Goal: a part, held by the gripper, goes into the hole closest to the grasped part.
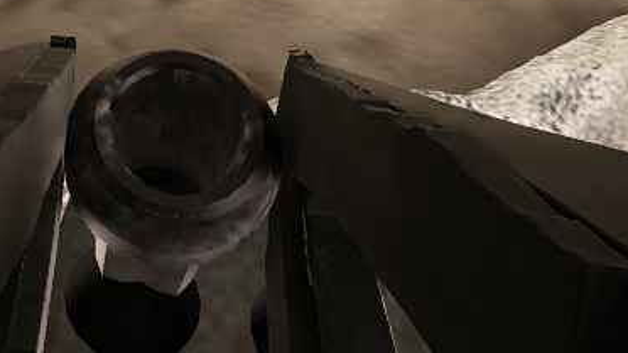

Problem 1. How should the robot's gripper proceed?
Swing the part's rear end 15 deg away from the camera, pivoting on its leading end. Shift the part 2.7 mm away from the camera. Then slide it straight in.
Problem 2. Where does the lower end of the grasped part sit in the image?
(153, 224)
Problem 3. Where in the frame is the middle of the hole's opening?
(132, 299)
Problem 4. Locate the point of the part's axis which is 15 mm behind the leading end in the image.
(165, 177)
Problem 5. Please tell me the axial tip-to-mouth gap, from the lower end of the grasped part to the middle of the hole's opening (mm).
22.4
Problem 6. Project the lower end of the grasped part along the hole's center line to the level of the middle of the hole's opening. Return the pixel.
(129, 317)
